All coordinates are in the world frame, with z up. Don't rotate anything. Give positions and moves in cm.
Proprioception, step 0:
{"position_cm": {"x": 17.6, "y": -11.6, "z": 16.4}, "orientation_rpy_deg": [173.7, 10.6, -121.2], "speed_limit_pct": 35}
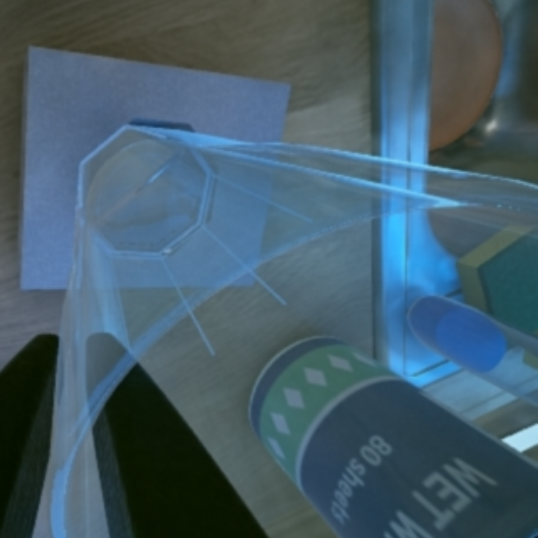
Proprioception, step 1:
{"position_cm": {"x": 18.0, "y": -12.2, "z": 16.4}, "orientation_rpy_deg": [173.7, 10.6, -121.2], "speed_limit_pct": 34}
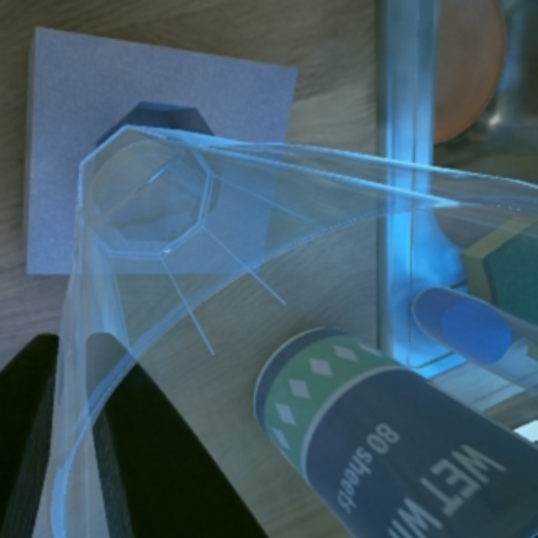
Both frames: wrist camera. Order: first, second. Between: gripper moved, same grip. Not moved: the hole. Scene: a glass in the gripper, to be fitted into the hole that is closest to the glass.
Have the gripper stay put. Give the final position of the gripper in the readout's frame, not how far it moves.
{"x": 18.0, "y": -12.2, "z": 16.4}
